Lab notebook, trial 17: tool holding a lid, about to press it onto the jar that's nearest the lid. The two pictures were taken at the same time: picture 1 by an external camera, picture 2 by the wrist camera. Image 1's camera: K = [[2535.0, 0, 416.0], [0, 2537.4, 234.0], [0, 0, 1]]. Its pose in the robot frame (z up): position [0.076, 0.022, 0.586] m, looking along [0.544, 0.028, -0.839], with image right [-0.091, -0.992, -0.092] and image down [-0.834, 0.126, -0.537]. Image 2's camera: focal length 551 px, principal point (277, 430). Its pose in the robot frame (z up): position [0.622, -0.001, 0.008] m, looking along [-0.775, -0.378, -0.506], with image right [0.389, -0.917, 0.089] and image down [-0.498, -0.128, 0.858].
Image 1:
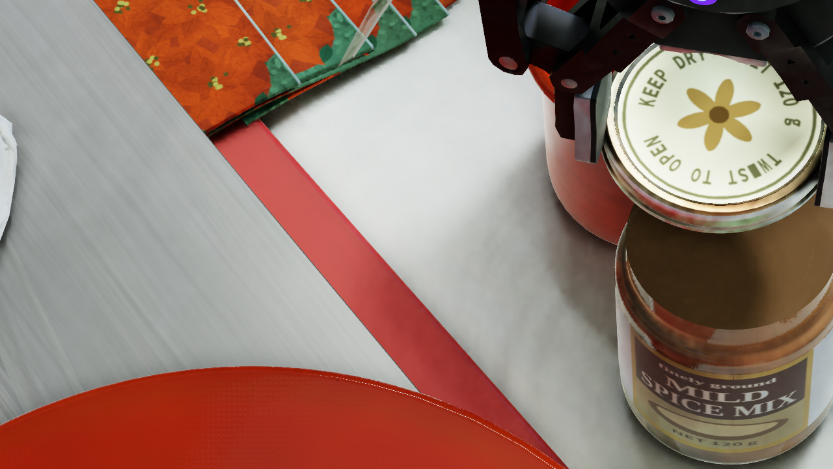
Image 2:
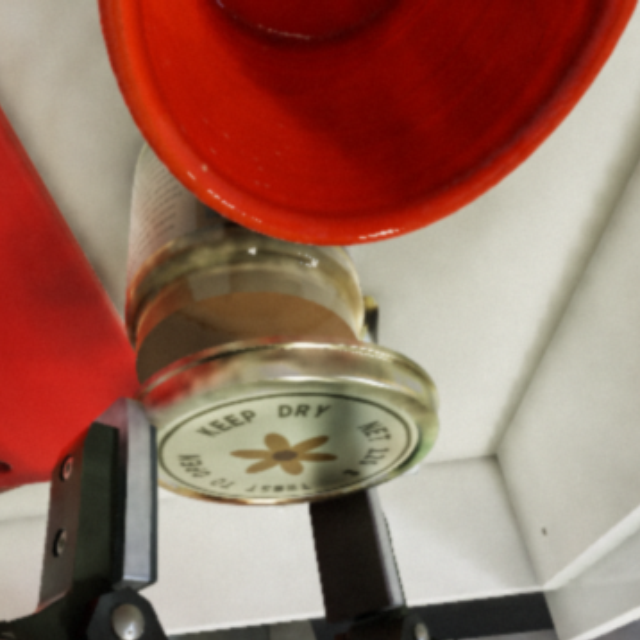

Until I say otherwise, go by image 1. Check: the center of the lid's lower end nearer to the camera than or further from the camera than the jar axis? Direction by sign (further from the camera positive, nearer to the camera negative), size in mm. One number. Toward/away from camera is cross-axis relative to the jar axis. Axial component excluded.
+20.0
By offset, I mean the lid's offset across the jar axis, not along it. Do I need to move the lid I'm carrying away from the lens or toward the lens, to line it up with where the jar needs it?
I need to move it toward the lens.
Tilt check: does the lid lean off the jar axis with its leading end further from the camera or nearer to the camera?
further
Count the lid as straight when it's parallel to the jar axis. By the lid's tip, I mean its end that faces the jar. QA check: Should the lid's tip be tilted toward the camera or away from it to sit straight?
The tip should be tilted 4° toward the camera.
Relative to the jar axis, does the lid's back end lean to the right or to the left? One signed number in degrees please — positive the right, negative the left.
+1
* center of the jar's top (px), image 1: (732, 237)
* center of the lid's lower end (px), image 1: (718, 128)
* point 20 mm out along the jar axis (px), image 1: (733, 202)
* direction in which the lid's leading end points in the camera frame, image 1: [0.07, 0.47, 0.88]
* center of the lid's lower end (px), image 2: (282, 424)
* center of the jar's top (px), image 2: (250, 372)
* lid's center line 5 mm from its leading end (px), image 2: (283, 443)
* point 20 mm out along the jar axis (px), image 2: (254, 429)
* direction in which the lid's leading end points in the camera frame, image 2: [-0.07, -0.90, 0.44]
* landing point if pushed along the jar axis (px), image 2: (271, 327)
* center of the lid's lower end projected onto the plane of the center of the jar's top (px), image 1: (717, 184)
